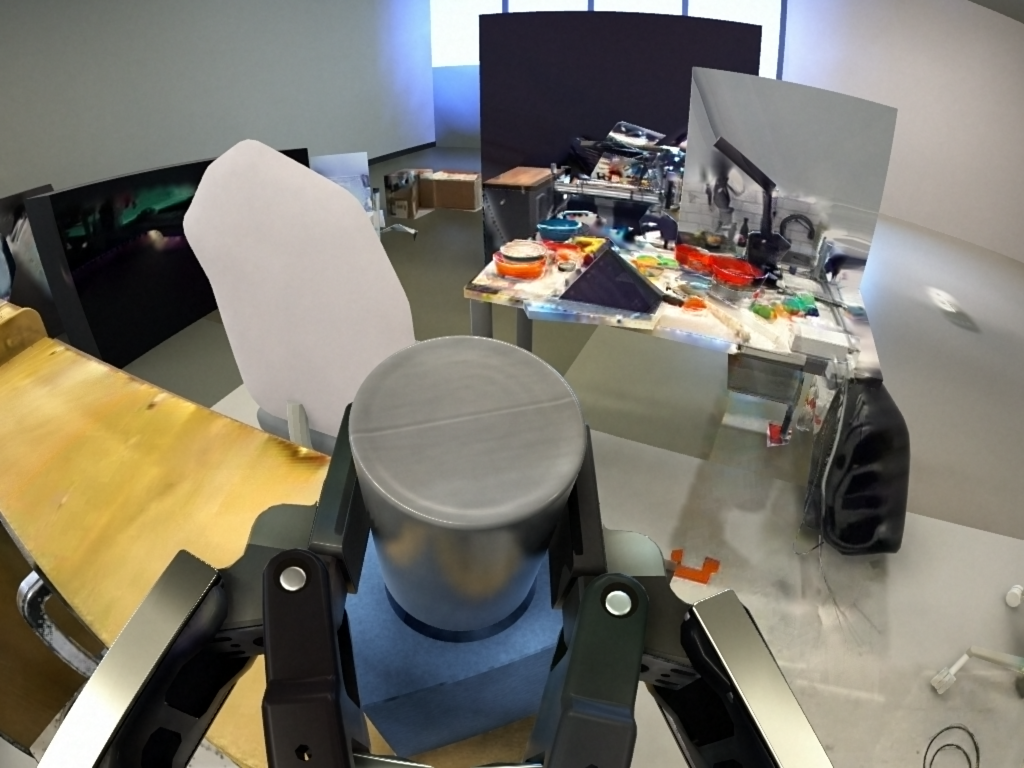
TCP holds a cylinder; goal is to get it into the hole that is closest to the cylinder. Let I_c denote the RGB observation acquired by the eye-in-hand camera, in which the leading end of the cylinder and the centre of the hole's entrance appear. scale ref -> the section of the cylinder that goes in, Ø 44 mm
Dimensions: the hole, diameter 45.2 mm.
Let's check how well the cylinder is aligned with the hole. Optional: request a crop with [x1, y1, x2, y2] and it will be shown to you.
[160, 328, 600, 768]
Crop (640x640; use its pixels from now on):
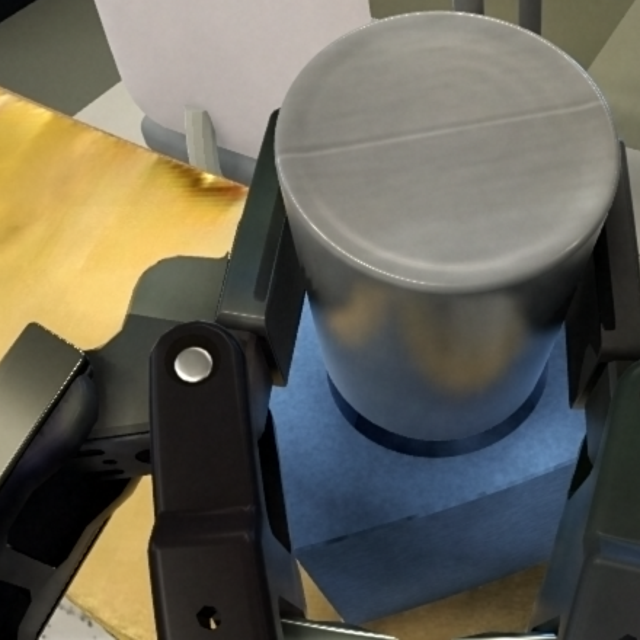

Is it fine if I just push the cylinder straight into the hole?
No. Swing the cylinder's back end 5 degrees to the left and 14 degrees away from the viewer, pivoting on its bottom. Then guide it straight in.
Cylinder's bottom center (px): (433, 332)
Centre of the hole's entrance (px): (436, 359)
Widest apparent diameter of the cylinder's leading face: 227 px
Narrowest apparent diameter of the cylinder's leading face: 205 px
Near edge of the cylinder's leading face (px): (446, 441)
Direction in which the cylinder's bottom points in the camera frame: [-0.13, 0.67, 0.73]
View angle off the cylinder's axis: 23 degrees
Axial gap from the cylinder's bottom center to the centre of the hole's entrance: 9 mm
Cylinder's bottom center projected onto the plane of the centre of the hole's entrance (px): (437, 359)
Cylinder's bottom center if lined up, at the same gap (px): (432, 331)
